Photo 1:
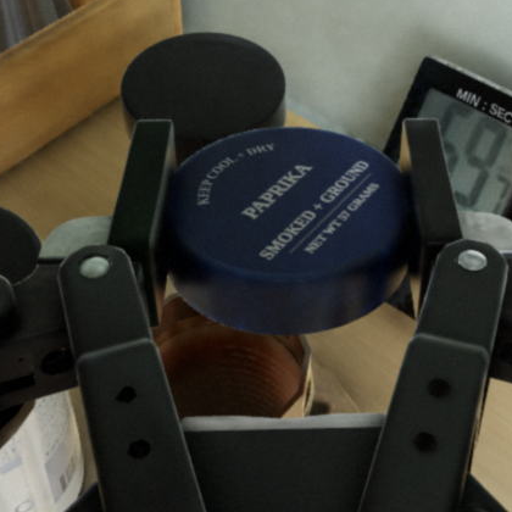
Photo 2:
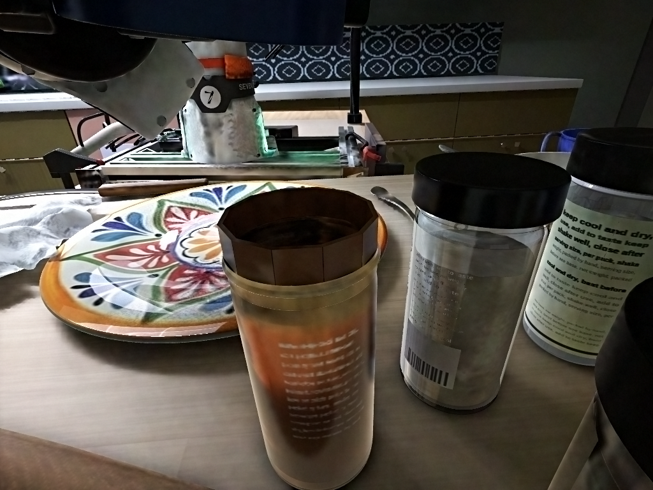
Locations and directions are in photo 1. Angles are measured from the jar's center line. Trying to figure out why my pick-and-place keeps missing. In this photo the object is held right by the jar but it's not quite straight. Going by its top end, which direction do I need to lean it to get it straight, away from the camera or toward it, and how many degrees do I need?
Toward the camera, 10°
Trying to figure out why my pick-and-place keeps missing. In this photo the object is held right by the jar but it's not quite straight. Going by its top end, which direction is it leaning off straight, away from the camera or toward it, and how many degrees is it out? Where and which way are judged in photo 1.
Away from the camera, 10°
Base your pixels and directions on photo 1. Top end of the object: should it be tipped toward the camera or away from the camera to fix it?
toward
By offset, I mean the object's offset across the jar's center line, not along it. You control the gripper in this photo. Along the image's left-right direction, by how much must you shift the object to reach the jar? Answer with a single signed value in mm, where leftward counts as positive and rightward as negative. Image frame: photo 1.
+15.5 mm
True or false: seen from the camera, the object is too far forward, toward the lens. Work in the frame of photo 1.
True
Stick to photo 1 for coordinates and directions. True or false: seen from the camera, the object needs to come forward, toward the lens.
False
